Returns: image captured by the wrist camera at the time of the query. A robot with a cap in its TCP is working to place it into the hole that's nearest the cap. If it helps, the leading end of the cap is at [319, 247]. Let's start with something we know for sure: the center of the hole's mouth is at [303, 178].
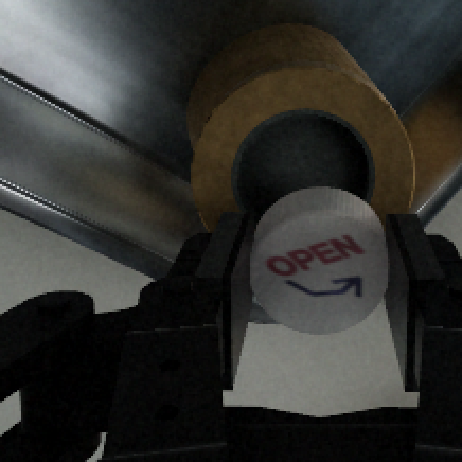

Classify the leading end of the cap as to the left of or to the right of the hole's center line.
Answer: Right

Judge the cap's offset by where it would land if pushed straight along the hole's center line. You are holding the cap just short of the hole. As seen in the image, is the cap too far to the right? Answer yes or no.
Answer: Yes

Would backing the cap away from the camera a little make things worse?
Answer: Yes

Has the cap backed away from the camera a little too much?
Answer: Yes

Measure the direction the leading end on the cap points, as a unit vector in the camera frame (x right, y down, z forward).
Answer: [0.01, -0.25, 0.97]

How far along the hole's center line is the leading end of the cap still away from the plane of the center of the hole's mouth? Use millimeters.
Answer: 12.8 mm

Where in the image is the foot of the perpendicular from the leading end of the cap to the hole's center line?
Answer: [302, 194]

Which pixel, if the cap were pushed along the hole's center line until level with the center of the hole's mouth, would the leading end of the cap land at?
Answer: [319, 228]

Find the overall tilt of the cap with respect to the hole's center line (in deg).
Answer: 4.9°
